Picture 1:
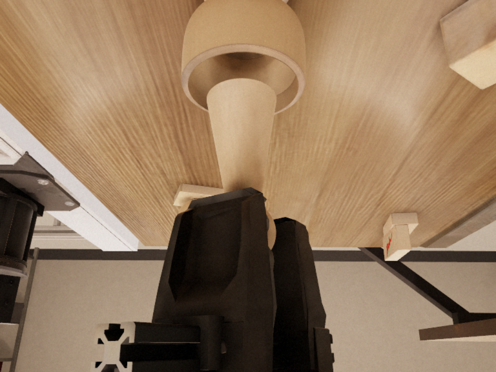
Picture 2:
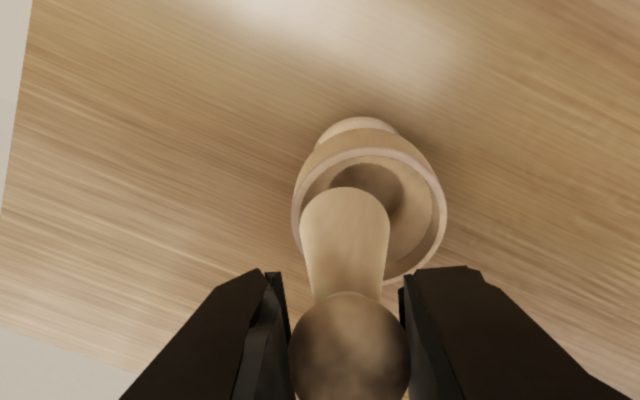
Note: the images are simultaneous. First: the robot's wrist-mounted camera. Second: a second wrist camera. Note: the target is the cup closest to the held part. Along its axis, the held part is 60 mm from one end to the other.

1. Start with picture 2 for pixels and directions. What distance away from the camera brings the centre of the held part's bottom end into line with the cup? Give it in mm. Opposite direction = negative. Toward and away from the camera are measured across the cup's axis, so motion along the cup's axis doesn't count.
4.0

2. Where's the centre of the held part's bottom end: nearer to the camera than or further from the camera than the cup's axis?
nearer
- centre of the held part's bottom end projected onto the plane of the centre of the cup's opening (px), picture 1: (242, 74)
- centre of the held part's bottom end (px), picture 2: (344, 228)
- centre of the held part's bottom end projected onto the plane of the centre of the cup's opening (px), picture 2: (343, 212)
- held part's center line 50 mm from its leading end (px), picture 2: (348, 359)

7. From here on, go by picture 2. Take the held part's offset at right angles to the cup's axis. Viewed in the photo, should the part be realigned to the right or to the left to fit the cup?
Right

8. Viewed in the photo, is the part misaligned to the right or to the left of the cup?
Left
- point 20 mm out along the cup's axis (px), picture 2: (374, 256)

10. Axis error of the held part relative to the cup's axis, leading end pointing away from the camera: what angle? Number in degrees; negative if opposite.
2

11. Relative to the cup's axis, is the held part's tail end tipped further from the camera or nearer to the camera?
nearer
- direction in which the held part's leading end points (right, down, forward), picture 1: [-0.02, -0.92, 0.39]
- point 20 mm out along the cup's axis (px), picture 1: (242, 133)
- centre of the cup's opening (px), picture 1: (243, 88)
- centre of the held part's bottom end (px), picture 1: (241, 99)
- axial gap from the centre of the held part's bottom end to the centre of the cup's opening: 10.7 mm
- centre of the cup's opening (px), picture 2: (368, 222)

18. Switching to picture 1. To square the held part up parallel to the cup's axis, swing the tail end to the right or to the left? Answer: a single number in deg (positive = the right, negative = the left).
-2
